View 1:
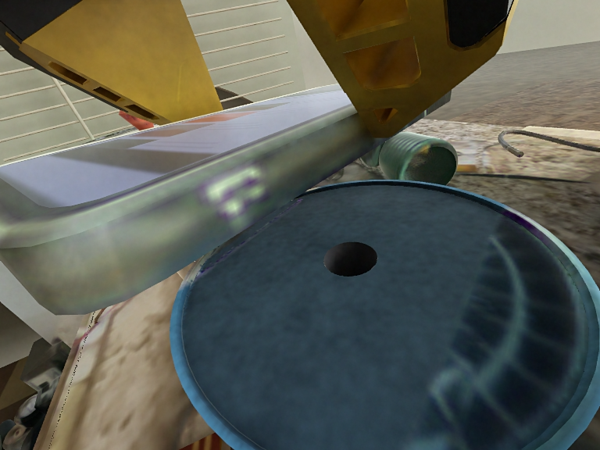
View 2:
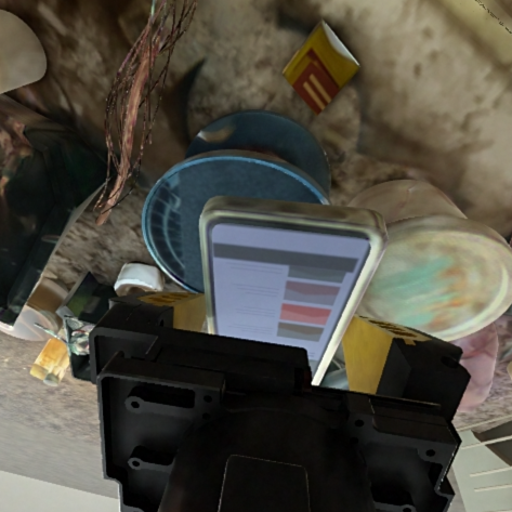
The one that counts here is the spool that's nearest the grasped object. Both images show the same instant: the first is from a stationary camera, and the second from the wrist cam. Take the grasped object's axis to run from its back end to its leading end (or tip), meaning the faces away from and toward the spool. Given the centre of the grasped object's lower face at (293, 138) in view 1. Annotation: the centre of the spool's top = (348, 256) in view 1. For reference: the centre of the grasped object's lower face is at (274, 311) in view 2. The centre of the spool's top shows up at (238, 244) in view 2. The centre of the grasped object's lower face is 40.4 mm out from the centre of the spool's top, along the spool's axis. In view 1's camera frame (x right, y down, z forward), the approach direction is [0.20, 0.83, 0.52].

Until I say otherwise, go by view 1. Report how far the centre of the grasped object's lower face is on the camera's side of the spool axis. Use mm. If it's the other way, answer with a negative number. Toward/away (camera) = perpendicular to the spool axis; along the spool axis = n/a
-29.0
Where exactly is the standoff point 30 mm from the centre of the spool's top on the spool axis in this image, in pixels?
(339, 184)
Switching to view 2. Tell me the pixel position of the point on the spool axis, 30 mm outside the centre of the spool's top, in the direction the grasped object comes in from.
(231, 277)
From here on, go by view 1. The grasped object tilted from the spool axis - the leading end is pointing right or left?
Left
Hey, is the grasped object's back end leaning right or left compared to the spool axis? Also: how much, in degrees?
3 degrees right
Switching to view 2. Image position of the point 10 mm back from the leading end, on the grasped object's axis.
(272, 325)
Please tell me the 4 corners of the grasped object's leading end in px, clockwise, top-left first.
(196, 190), (391, 211), (314, 375), (216, 360)
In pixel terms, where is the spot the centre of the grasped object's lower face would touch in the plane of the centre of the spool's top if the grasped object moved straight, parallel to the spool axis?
(277, 264)
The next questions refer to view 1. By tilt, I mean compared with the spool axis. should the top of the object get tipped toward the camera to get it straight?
yes
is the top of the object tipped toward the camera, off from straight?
no
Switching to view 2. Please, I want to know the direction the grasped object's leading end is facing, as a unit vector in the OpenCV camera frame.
[0.14, -0.72, 0.68]
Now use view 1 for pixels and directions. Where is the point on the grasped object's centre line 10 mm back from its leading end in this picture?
(289, 111)
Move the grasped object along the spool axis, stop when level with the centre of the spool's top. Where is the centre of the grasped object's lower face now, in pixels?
(311, 223)
